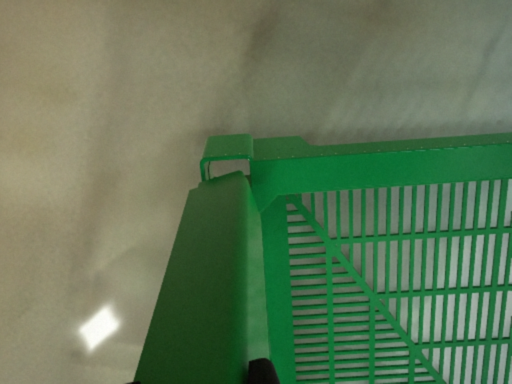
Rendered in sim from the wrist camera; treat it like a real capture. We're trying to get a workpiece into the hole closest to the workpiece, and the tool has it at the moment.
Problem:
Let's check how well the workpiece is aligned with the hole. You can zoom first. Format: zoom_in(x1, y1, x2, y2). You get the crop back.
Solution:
zoom_in(150, 130, 330, 310)
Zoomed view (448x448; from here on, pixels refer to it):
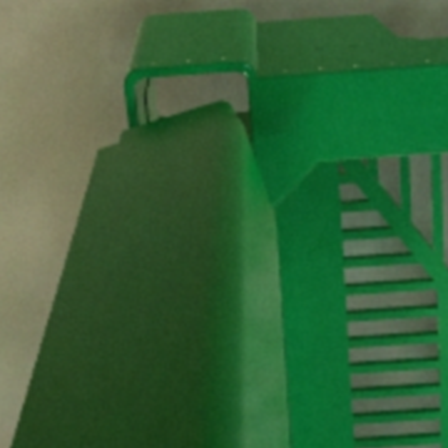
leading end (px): [193, 164]
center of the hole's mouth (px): [194, 128]
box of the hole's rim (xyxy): [132, 71, 255, 183]
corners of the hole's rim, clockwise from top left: [132, 79], [246, 71], [255, 175], [144, 183]
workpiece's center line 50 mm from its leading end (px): [178, 321]
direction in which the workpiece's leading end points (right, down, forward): [-0.01, -0.33, 0.95]
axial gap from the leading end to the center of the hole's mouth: 7.2 mm
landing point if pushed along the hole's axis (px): [195, 144]
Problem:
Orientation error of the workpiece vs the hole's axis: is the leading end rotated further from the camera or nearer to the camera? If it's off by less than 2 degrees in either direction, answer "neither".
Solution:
further
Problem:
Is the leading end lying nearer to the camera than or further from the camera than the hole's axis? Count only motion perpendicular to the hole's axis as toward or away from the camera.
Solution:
further
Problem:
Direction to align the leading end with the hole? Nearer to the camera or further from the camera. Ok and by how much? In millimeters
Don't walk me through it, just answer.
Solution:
nearer, 2.6 mm
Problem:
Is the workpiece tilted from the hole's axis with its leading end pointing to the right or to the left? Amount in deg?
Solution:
left, 0.1 degrees
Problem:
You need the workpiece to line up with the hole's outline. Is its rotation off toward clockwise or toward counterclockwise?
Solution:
It's off toward counterclockwise.
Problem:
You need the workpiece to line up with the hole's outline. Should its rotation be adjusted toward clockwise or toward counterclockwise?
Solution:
It should be adjusted toward clockwise.
